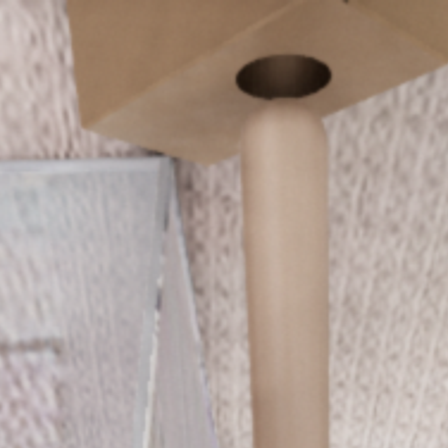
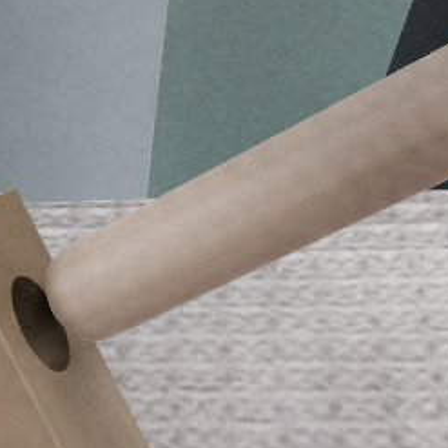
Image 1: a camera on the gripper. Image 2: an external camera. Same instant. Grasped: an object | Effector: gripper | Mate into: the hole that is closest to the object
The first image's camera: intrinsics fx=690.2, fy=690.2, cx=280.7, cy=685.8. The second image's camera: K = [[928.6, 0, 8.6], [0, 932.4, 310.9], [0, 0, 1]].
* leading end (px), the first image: (282, 108)
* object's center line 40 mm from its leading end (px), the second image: (306, 183)
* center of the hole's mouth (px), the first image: (283, 78)
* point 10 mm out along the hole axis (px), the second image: (96, 297)
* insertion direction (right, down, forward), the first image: [-0.04, -0.94, -0.35]
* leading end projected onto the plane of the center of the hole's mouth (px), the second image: (34, 319)
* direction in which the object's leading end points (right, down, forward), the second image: [-0.81, 0.41, 0.43]
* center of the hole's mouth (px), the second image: (41, 323)
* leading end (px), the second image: (60, 306)
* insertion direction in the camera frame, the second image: [-0.82, 0.41, 0.41]
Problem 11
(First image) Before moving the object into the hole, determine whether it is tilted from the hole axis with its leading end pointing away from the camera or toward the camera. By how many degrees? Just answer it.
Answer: away, 1°
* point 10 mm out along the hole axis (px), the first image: (285, 149)
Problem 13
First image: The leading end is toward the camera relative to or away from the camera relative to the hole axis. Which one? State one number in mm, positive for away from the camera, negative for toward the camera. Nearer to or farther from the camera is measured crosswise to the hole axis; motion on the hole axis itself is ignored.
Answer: -2.1
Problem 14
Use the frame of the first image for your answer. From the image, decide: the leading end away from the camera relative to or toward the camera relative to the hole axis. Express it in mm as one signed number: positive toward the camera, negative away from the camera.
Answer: +2.1
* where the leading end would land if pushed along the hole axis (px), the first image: (281, 72)
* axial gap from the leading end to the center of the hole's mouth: 4.8 mm
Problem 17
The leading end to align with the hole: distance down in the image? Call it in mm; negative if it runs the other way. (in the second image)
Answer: +1.1
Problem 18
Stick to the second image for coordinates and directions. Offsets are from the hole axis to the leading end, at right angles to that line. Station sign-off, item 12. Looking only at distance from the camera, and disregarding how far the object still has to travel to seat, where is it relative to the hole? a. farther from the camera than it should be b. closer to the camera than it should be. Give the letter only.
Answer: b
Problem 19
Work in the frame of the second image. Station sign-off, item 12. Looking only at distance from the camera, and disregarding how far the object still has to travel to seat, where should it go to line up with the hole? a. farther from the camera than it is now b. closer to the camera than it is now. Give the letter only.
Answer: a
